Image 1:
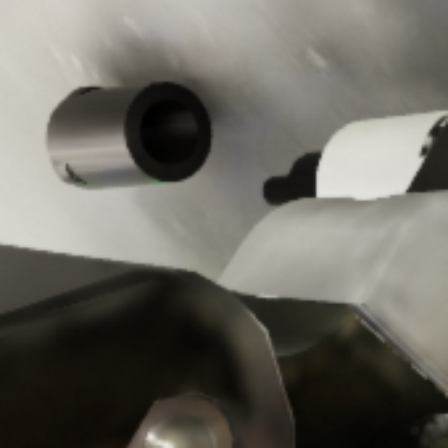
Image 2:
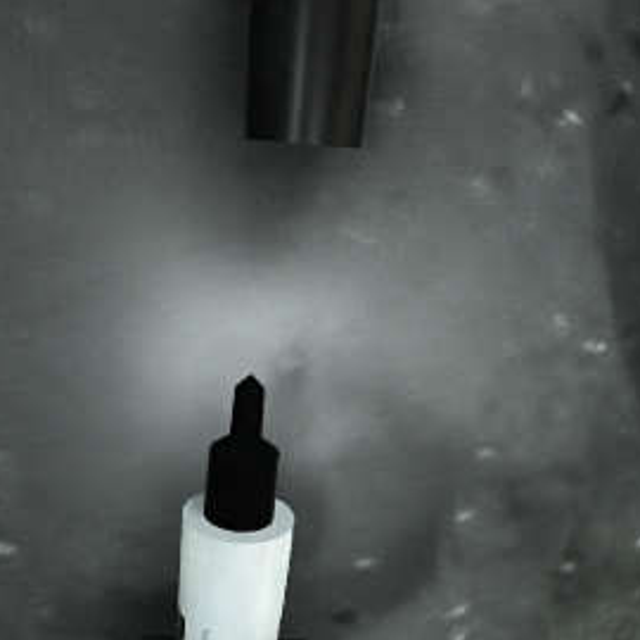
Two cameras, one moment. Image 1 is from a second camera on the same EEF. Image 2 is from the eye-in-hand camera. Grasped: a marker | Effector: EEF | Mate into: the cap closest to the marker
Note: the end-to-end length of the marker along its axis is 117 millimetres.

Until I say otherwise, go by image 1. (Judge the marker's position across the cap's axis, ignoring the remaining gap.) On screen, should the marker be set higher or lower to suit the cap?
higher

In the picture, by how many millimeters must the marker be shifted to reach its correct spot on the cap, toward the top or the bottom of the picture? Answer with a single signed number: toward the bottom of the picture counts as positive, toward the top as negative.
-9.5 mm

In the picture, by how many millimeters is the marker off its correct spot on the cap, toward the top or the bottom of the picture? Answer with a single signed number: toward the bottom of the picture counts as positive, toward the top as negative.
+9.5 mm

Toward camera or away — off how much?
2.4 mm toward the camera.

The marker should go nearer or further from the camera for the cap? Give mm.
Further, 2.4 mm.
